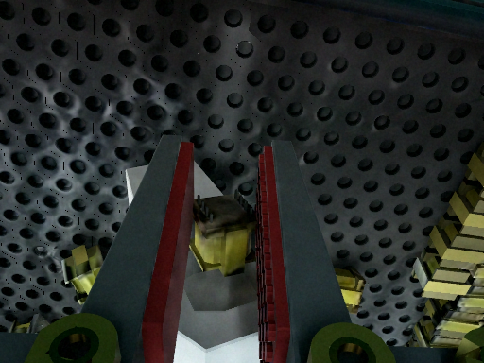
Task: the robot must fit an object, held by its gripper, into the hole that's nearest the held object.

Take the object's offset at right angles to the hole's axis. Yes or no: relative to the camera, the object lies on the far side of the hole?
Yes
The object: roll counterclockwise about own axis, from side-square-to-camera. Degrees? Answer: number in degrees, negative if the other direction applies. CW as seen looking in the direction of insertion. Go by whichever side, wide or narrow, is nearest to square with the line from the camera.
+22
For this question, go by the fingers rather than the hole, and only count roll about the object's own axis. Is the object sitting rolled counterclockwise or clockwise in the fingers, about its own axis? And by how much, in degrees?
22° counterclockwise
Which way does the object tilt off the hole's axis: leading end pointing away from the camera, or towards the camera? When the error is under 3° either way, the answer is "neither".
towards
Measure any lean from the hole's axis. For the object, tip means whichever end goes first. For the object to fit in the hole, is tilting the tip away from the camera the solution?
Yes
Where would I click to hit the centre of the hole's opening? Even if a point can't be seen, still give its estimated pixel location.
(220, 273)
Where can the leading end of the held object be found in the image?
(221, 255)
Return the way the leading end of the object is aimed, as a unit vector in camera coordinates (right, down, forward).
[-0.06, 0.89, 0.45]
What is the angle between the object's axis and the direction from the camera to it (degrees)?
55
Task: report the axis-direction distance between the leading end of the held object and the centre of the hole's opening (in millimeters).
1
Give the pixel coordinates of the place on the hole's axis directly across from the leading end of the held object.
(220, 270)
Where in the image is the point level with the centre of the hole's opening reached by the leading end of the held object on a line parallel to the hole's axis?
(221, 259)
